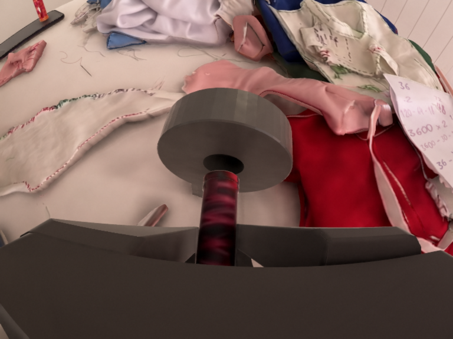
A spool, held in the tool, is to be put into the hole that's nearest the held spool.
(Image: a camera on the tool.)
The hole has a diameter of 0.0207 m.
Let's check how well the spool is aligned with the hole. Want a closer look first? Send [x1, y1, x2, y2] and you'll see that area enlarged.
[130, 140, 300, 310]
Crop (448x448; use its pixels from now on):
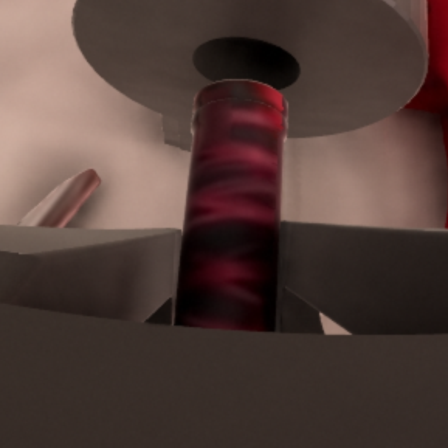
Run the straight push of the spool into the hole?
Not yet. Swing the spool's tail end 4 degrees left and 3 degrees away from the camera, pivoting on its leading end. Move the spool 1.6 mm towards the camera. Then guide it straight in.
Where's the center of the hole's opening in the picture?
[246, 66]
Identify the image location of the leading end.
[241, 100]
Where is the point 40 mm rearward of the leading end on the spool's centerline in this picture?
[225, 314]
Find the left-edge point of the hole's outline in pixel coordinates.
[192, 58]
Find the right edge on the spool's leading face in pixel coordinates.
[287, 104]
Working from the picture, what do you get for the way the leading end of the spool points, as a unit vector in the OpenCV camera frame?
[0.06, -0.86, 0.51]
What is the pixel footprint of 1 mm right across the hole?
5.3
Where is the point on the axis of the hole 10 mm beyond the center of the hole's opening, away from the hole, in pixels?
[238, 113]
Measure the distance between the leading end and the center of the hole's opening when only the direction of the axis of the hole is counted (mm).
6.4 mm
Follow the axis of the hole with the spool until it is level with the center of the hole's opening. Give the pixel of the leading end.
[245, 70]
